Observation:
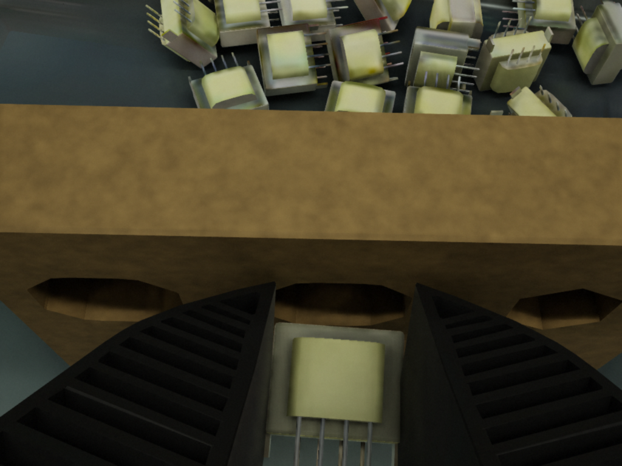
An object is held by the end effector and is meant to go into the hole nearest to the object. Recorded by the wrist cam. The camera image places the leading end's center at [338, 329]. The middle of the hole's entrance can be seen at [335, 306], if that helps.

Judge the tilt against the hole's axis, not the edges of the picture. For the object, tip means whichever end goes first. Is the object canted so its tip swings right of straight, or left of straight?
Right
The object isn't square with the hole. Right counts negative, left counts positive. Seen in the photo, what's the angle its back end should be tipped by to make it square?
-4°
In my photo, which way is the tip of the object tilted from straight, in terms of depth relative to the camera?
Toward the camera
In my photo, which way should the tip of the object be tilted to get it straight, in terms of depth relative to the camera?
Away from the camera
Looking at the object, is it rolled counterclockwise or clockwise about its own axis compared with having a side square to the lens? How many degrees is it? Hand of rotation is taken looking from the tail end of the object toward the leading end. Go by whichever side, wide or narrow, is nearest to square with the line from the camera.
Clockwise, 2°
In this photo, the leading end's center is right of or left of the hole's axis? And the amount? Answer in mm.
Right, 0.4 mm
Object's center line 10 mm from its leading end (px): [334, 403]
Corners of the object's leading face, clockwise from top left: [274, 321], [405, 330], [398, 338], [276, 329]
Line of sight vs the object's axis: 80°
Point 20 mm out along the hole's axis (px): [336, 452]
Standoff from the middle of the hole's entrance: 3.5 mm
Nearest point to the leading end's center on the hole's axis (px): [335, 329]
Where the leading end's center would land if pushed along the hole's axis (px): [338, 306]
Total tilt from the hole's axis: 10°
